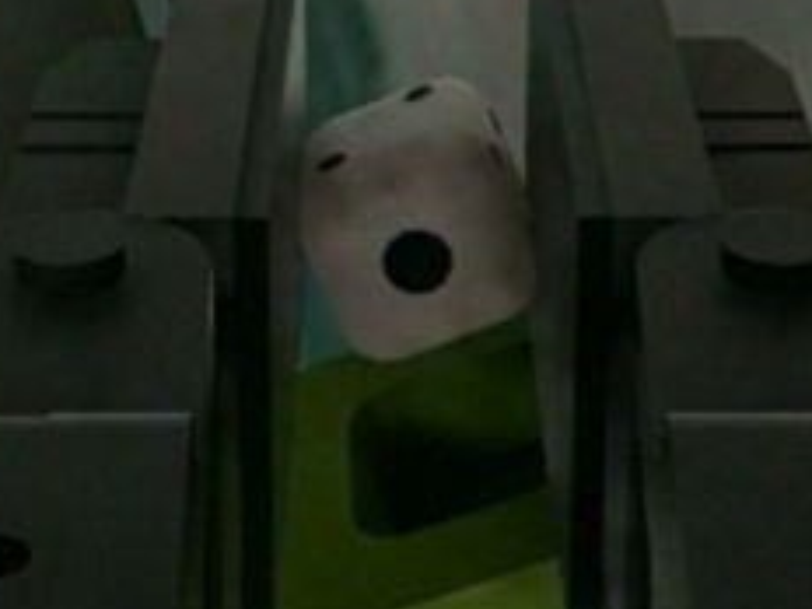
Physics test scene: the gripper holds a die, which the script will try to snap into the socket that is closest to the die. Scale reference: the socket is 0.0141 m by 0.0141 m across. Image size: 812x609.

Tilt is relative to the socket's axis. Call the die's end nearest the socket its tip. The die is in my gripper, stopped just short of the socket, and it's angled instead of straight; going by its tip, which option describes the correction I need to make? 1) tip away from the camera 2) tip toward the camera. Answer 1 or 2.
1
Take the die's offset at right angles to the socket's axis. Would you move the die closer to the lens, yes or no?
Yes
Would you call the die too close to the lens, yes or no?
No
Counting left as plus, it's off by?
-2.9 mm
